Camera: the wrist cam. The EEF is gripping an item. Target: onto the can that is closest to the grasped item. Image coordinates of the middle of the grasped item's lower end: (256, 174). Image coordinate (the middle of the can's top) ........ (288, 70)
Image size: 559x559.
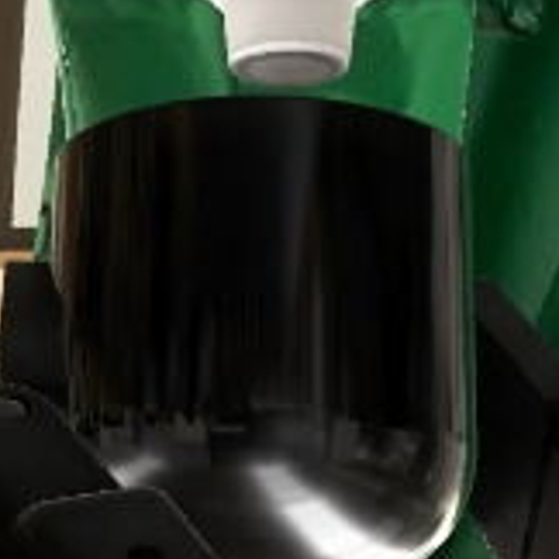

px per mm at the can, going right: 7.8
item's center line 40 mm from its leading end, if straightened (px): (251, 484)
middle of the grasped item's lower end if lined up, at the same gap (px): (287, 167)
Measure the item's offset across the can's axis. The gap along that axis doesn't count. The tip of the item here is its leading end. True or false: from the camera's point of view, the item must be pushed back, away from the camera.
False
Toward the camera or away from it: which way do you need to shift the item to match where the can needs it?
Toward
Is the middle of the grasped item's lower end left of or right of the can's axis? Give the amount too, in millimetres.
left, 3.9 mm
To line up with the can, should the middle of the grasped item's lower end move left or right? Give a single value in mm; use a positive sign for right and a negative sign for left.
3.9
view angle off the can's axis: 70.3°
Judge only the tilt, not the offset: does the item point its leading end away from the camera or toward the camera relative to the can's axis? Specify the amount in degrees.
away, 4.9°
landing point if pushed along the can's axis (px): (258, 79)
